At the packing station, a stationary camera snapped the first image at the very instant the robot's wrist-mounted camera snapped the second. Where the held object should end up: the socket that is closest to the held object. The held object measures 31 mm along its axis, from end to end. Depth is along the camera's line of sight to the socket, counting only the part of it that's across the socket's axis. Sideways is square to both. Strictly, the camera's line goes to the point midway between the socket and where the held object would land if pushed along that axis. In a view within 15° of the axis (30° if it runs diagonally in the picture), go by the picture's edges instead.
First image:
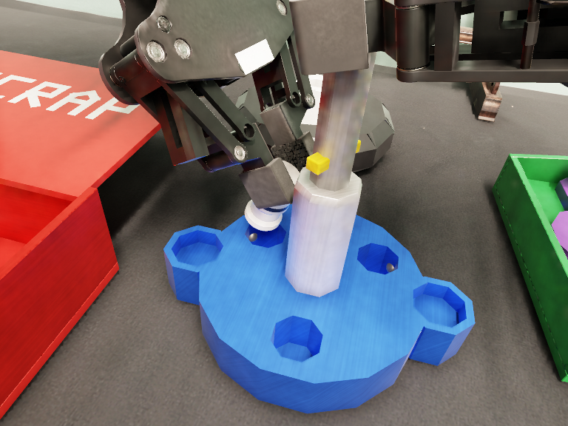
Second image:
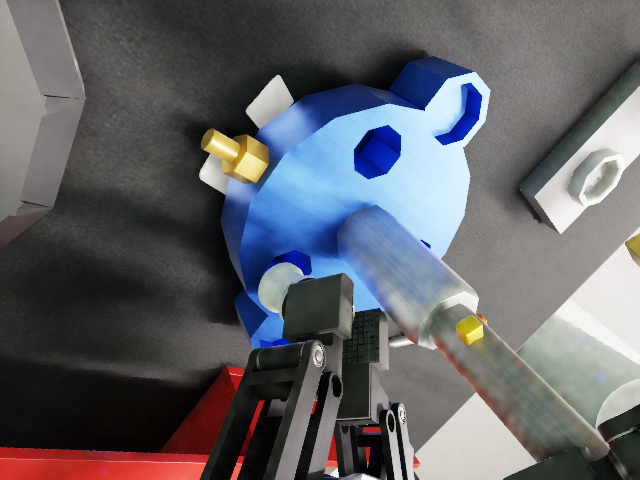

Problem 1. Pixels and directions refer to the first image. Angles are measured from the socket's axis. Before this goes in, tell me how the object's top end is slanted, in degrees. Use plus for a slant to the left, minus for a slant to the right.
-15°
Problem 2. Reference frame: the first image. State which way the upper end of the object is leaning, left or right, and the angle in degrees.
Right, 15 degrees
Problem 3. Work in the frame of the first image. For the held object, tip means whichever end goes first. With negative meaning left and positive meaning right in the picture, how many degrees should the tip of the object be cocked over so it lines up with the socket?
15°
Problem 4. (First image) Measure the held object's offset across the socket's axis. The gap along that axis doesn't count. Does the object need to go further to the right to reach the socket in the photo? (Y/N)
Y
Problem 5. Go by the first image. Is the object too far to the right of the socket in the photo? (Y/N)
N
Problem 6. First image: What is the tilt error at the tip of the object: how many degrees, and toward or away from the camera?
9° away from the camera
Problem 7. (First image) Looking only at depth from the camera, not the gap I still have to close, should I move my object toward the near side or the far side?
Toward the near side.
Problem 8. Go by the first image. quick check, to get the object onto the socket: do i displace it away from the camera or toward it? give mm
toward the camera, 5.7 mm
